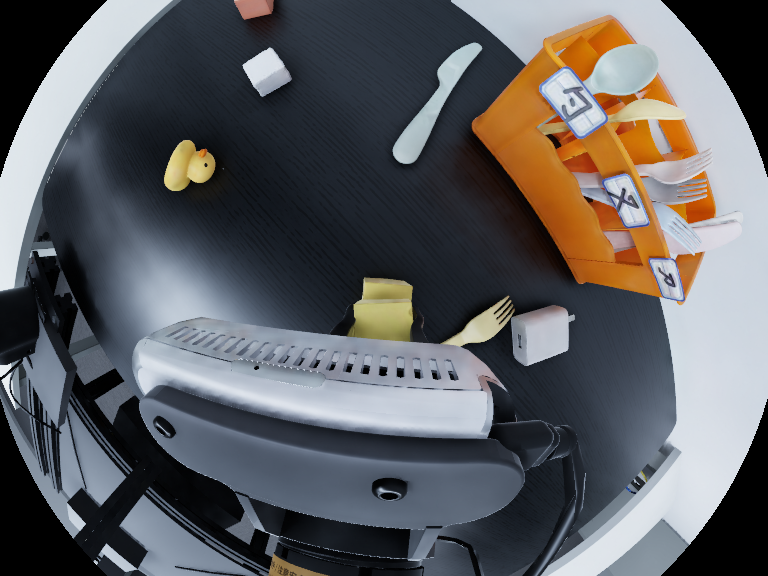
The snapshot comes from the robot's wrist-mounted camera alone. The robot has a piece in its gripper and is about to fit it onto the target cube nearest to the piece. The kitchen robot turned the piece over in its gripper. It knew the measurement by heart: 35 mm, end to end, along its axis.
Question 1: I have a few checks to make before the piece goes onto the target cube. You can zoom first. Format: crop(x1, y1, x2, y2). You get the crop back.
crop(310, 260, 450, 400)
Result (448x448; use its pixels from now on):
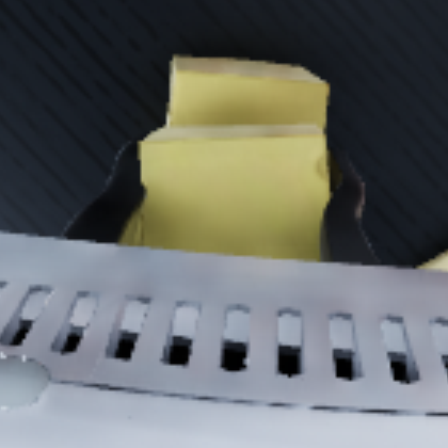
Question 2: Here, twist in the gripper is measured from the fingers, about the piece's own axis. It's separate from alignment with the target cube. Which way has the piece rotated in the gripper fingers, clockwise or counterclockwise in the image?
Counterclockwise
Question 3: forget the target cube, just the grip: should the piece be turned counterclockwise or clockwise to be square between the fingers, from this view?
clockwise
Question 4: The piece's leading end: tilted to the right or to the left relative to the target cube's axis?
Right
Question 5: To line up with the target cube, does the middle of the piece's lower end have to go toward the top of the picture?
Yes
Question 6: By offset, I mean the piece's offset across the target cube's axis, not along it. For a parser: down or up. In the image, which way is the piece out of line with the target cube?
down
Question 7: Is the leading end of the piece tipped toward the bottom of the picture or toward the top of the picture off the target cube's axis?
Down
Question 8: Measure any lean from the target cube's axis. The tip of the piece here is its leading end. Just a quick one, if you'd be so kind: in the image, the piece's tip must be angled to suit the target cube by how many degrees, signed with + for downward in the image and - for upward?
-6°
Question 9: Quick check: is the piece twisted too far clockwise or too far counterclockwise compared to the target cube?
counterclockwise
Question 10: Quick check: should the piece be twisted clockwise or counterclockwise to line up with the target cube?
clockwise
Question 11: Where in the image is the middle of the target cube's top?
(245, 153)
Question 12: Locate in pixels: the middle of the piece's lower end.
(242, 201)
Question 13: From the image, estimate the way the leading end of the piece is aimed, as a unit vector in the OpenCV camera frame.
[0.03, -0.03, 1.00]
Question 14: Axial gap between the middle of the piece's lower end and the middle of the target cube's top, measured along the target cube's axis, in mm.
Hard to tell from nearly end-on: about 0 to 15 mm. A look from the side would settle it.
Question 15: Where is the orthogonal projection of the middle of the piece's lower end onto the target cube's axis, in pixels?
(246, 157)
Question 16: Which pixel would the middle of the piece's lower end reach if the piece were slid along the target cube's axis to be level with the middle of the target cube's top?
(241, 195)
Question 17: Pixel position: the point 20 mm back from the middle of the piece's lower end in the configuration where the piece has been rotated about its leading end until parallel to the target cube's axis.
(249, 227)
